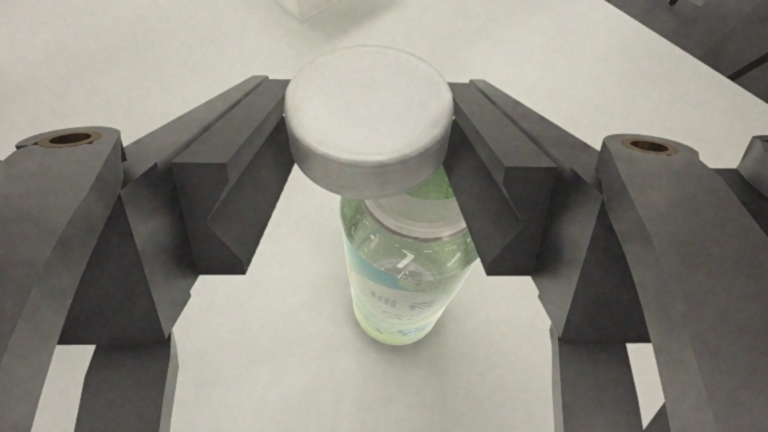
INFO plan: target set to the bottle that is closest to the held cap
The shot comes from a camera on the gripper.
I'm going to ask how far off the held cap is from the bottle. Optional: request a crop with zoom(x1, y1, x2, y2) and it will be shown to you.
zoom(190, 0, 620, 430)
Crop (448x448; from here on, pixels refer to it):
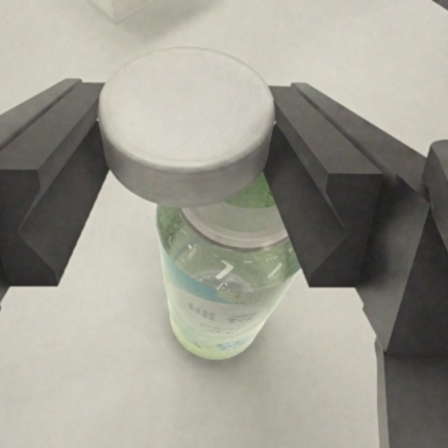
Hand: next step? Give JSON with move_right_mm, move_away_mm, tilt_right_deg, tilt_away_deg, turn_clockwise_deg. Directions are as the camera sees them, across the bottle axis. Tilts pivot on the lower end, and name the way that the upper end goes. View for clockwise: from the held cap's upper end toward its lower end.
{"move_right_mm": 16.5, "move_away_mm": 2.6, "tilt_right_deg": 0, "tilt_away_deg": -6, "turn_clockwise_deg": 0}
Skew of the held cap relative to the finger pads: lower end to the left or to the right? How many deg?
0 degrees
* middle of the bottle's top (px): (250, 155)
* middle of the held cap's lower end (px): (186, 140)
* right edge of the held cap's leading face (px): (268, 148)
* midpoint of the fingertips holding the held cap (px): (187, 119)
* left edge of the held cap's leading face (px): (105, 132)
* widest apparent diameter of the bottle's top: 132 px
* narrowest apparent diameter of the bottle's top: 109 px
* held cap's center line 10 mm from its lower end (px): (186, 110)
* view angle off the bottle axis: 35 degrees
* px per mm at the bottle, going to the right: 3.8
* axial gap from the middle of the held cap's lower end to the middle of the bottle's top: 7.6 mm
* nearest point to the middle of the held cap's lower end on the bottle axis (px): (254, 138)
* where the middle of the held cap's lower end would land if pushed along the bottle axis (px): (187, 157)
